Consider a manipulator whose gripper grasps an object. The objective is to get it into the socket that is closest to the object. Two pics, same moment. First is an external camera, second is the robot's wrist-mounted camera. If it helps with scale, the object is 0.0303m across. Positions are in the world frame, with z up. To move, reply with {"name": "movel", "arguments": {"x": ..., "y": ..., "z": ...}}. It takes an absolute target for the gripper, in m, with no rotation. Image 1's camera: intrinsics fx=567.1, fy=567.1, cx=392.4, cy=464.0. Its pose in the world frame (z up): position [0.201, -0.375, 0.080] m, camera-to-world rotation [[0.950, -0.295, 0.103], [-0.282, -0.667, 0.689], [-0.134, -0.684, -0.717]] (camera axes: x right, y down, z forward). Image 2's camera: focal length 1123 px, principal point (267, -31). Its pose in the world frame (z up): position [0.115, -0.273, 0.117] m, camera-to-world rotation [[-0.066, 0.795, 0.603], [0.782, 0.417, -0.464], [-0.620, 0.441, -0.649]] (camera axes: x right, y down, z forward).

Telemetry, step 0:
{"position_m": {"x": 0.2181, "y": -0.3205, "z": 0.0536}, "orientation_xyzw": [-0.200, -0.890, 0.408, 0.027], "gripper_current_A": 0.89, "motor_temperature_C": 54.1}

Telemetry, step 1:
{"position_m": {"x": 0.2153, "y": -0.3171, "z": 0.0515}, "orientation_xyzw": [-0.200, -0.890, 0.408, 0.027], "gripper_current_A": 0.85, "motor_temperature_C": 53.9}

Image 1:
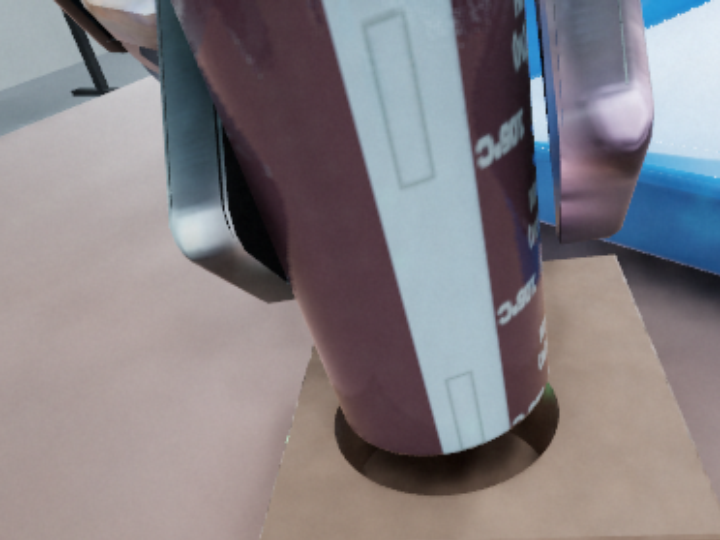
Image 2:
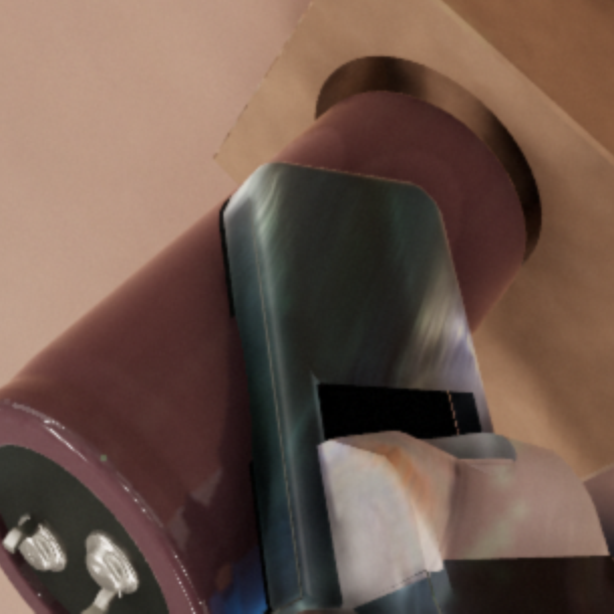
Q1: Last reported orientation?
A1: [-0.200, -0.890, 0.408, 0.027]
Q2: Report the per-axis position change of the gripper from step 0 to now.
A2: {"x": -0.0028, "y": 0.0034, "z": -0.0021}
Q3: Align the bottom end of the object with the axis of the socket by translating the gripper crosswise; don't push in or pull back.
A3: {"name": "movel", "arguments": {"x": 0.2146, "y": -0.3187, "z": 0.0515}}
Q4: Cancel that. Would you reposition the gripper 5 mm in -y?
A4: {"name": "movel", "arguments": {"x": 0.2153, "y": -0.3221, "z": 0.0515}}
